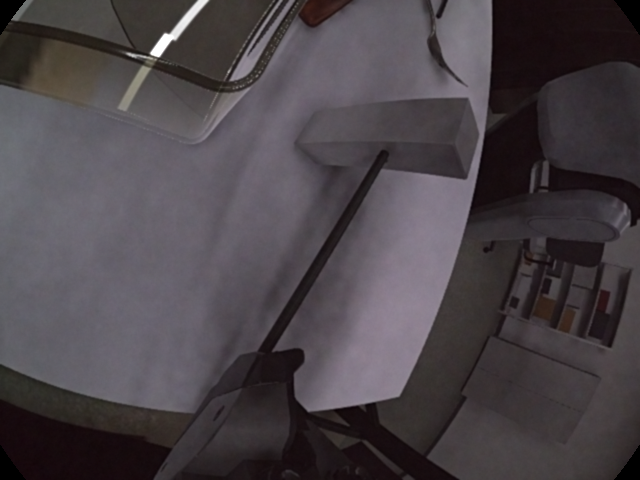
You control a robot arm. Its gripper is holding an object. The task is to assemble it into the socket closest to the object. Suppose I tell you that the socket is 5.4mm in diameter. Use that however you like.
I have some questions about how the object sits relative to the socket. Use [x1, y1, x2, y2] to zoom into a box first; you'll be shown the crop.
[340, 100, 440, 200]
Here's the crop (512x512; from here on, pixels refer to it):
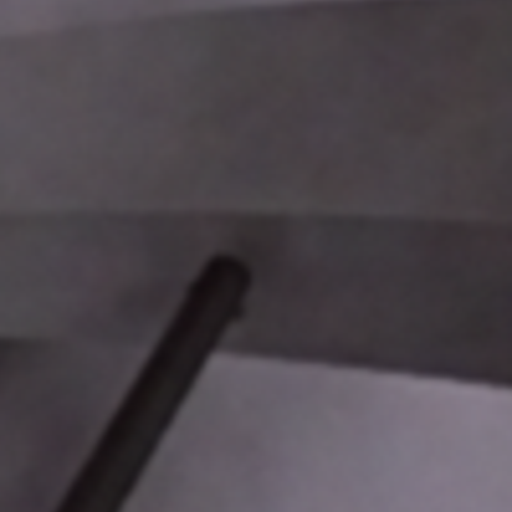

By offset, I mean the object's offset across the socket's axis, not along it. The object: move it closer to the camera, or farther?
Farther

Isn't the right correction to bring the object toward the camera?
No

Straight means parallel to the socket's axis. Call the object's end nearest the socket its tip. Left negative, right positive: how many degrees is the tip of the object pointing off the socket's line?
4°

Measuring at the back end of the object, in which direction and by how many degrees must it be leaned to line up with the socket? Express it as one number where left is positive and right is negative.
-4°
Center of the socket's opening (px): (215, 301)
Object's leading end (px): (234, 263)
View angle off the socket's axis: 61°
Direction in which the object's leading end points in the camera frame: [0.52, -0.85, 0.11]

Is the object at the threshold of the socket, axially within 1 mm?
Yes
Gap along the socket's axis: 0.0 cm
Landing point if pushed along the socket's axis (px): (236, 260)
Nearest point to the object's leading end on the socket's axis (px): (214, 304)
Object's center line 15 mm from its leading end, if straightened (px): (157, 417)
